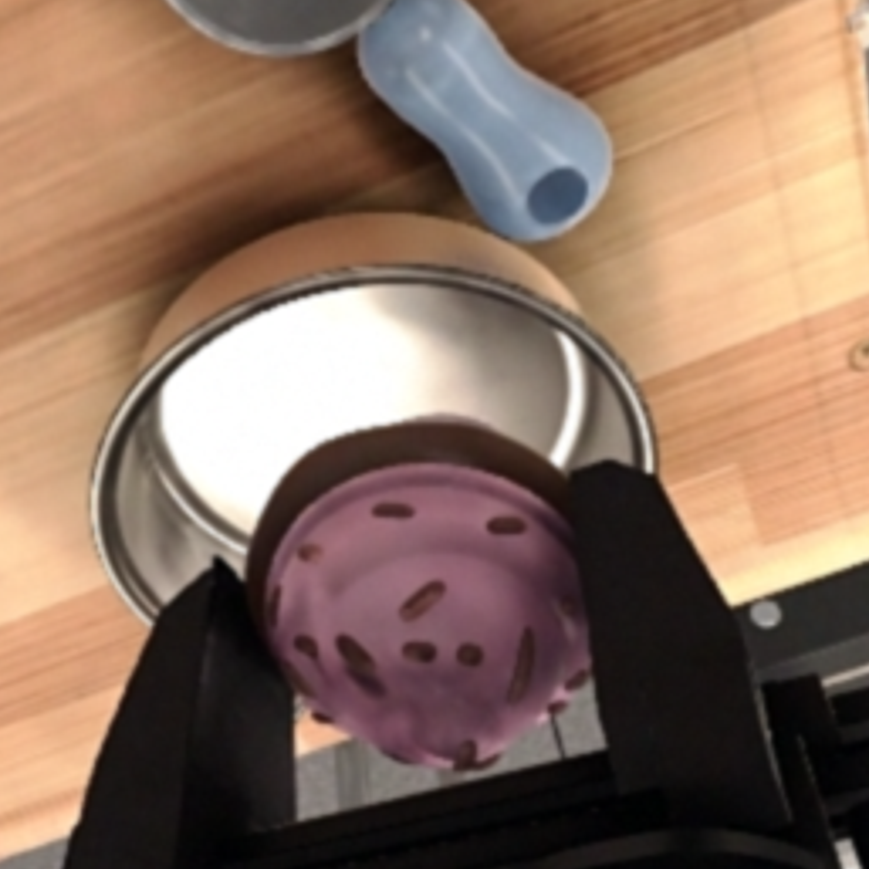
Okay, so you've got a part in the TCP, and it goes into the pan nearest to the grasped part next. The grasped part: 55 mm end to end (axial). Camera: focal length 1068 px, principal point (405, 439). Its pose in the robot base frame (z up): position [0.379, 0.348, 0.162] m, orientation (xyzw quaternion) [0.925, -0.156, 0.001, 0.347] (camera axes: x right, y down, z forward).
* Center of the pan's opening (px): (386, 512)
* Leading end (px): (442, 495)
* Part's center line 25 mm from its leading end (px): (433, 585)
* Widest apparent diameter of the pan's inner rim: 526 px
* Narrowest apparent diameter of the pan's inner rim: 386 px
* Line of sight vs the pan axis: 44°
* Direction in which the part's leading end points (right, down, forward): [0.09, -0.45, 0.89]
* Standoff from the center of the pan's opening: 10 mm
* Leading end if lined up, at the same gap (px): (392, 554)
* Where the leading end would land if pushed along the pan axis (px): (434, 454)

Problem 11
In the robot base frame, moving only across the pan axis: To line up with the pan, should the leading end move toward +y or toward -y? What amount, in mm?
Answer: 10 mm -y

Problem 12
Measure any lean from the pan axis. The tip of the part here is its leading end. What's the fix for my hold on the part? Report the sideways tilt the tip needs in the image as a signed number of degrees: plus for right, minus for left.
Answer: -9°

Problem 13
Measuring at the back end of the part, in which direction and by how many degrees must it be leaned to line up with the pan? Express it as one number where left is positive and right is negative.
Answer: -9°

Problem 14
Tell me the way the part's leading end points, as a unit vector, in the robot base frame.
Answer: [0.12, -0.27, -0.96]

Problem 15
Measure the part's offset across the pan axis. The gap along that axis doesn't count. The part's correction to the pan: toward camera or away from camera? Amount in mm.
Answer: Away from camera, 12 mm.

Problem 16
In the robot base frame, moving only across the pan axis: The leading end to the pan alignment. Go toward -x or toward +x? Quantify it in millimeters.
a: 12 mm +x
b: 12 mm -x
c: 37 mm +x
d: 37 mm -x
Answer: b

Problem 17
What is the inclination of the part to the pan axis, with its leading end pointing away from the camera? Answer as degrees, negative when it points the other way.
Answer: 14

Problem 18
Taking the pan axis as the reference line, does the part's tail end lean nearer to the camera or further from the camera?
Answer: Nearer

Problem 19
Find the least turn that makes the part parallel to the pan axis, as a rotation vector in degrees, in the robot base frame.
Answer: [16, 7, 0]

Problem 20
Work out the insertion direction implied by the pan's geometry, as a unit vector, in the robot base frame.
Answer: [0.00, 0.00, -1.00]
